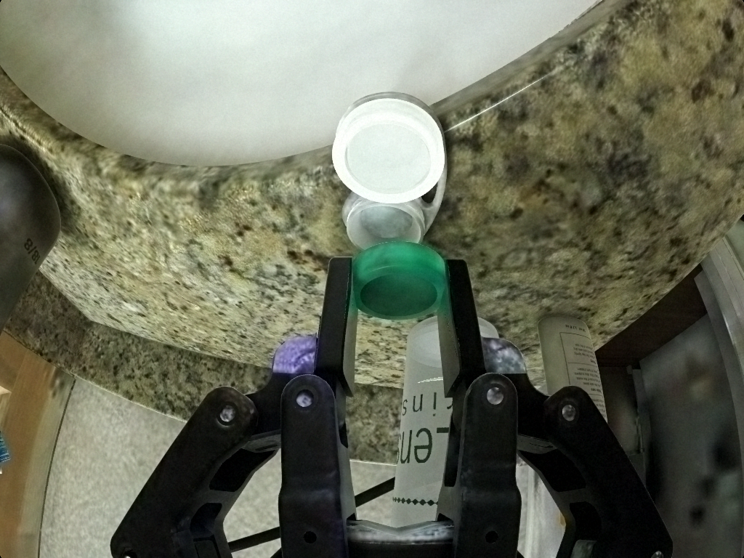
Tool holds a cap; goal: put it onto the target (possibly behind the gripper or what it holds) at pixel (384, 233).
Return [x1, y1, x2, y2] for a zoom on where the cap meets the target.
[310, 140, 510, 340]
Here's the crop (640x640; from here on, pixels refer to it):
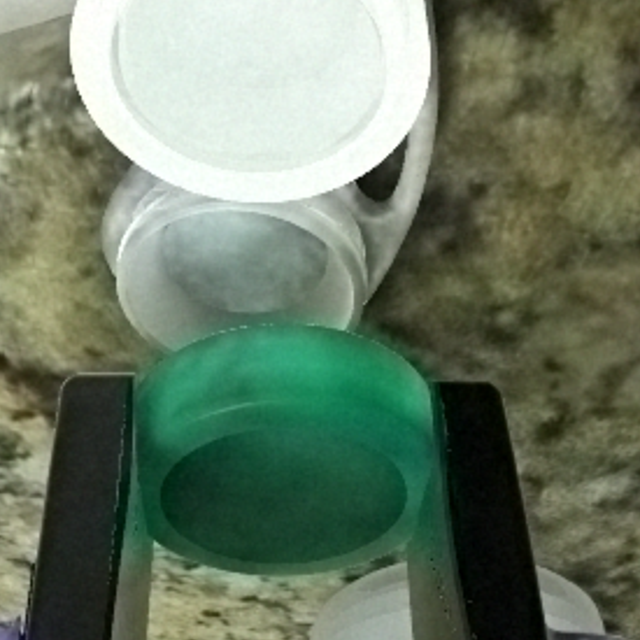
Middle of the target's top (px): (239, 298)
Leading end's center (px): (282, 426)
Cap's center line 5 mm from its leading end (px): (282, 467)
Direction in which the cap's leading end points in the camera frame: [0.03, -0.80, 0.59]
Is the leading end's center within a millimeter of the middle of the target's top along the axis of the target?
No
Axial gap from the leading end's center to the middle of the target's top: 14.4 mm
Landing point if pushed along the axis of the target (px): (290, 321)
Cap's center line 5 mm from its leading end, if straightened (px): (278, 467)
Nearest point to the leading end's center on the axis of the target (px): (226, 403)
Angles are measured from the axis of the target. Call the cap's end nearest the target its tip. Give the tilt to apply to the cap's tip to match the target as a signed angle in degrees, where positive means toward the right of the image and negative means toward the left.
+5°
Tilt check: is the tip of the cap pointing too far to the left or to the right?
left
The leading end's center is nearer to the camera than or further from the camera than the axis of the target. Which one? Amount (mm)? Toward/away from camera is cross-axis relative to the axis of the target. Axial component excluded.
Further, 2.8 mm
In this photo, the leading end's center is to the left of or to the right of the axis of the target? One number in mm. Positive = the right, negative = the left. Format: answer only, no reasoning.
5.7
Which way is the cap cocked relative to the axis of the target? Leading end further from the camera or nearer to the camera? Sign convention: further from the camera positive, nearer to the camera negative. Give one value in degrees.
1
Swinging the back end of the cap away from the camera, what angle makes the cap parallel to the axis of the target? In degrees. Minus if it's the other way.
1
